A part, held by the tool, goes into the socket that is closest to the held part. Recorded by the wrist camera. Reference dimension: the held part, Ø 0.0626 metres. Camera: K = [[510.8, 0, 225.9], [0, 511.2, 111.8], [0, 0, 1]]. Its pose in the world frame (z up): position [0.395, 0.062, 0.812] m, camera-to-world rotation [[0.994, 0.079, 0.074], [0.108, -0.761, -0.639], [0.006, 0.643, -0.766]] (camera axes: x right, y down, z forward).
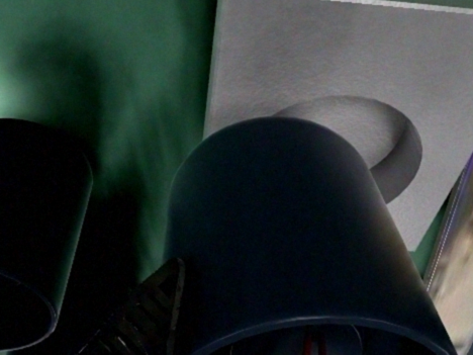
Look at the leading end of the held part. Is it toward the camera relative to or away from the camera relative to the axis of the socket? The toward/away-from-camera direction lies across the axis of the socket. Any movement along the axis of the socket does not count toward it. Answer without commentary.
Toward
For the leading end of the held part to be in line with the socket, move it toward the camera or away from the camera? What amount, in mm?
Away, 16 mm
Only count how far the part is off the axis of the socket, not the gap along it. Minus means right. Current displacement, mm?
21 mm
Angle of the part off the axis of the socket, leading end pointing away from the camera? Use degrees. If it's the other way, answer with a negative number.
11
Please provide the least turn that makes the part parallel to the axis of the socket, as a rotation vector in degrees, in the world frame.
[11, 0, 0]
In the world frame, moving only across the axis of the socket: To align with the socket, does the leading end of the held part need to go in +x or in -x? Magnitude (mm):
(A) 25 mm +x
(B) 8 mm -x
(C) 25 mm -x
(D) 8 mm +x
A
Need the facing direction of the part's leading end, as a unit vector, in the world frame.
[-0.01, -0.19, -0.98]
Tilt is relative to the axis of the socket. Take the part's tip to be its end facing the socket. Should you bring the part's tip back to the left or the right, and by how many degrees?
The right, 4°
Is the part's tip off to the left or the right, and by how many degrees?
The left, 4°
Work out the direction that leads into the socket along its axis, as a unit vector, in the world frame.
[0.00, 0.00, -1.00]
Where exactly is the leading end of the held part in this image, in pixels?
[269, 200]
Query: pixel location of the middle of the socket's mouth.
[329, 166]
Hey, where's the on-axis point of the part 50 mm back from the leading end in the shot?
[294, 341]
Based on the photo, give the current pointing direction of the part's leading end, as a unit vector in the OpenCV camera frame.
[-0.03, -0.48, 0.87]
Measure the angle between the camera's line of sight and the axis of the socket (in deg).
47°
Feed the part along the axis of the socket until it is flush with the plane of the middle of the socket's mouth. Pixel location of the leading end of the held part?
[264, 143]
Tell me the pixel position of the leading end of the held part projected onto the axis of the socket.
[341, 223]
